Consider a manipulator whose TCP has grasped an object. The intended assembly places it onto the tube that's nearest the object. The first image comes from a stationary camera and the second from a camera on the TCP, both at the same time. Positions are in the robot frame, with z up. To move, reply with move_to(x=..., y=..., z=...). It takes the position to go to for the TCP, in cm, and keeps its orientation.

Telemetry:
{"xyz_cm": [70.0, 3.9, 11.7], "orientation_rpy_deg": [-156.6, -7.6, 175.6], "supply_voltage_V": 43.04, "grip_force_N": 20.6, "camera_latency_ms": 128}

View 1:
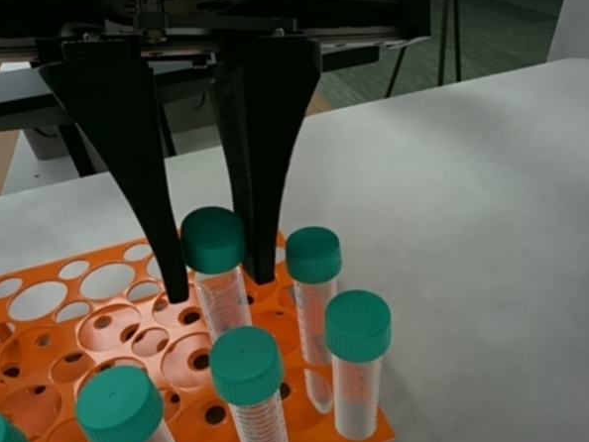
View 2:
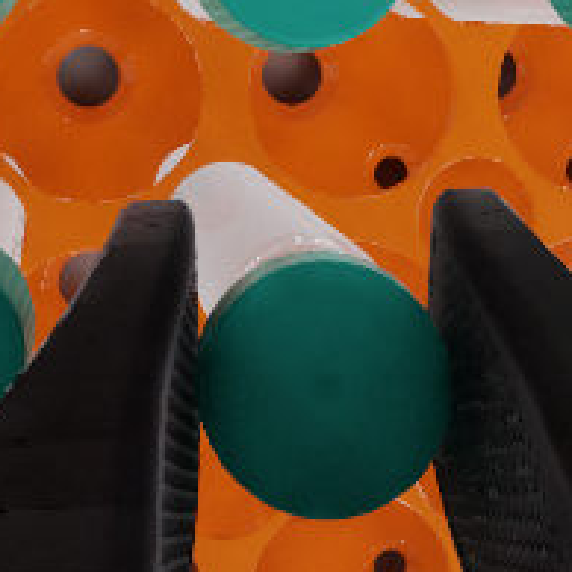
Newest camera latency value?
128 ms
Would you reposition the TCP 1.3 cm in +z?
move_to(x=70.0, y=3.9, z=13.0)
